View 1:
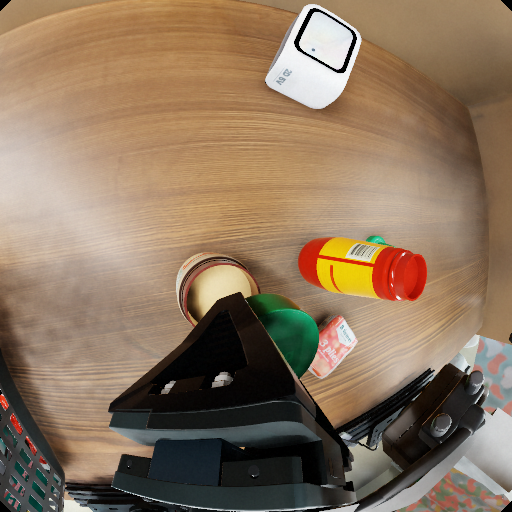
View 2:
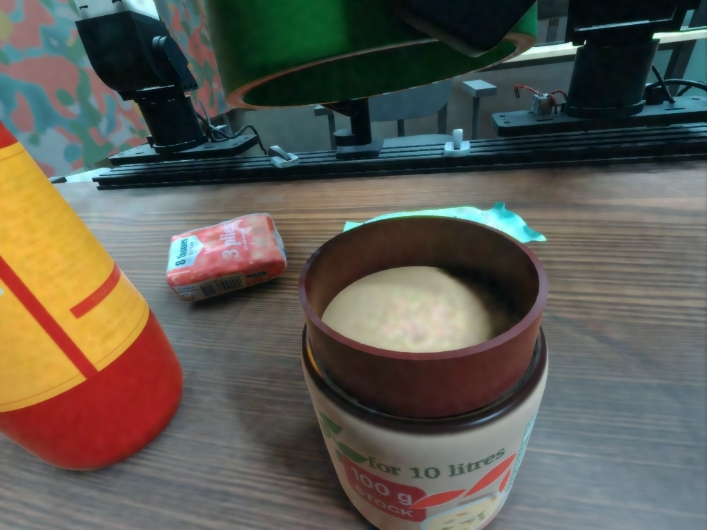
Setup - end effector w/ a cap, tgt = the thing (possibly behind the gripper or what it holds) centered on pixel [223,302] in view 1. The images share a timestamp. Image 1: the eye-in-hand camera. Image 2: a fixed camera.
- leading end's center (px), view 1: (257, 342)
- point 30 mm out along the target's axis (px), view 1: (234, 314)
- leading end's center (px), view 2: (373, 81)
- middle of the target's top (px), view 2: (414, 266)
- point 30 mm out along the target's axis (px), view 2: (411, 144)
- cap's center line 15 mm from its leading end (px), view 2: (363, 5)
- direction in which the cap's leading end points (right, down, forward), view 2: [0.16, 0.92, 0.36]
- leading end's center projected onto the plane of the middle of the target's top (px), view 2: (385, 232)
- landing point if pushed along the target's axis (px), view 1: (239, 322)
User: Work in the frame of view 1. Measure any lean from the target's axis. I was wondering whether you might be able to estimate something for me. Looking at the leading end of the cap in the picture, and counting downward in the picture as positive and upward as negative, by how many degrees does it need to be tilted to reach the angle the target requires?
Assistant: +11°
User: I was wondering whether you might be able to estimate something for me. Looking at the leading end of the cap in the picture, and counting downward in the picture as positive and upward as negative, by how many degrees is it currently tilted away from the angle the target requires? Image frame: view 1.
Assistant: -11°
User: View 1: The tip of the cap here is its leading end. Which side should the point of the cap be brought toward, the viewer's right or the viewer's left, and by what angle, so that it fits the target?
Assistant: The viewer's right, 6°
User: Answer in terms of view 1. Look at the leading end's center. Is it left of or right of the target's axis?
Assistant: right
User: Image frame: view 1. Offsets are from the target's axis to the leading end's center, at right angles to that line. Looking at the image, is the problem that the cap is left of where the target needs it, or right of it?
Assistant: It's right of it.
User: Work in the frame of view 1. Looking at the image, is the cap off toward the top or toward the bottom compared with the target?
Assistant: It's off toward the bottom of the image.
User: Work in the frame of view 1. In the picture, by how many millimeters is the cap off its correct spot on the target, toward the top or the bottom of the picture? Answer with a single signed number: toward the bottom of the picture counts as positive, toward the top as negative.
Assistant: +17 mm
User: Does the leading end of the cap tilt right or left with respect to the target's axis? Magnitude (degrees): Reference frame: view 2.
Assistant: right, 3°
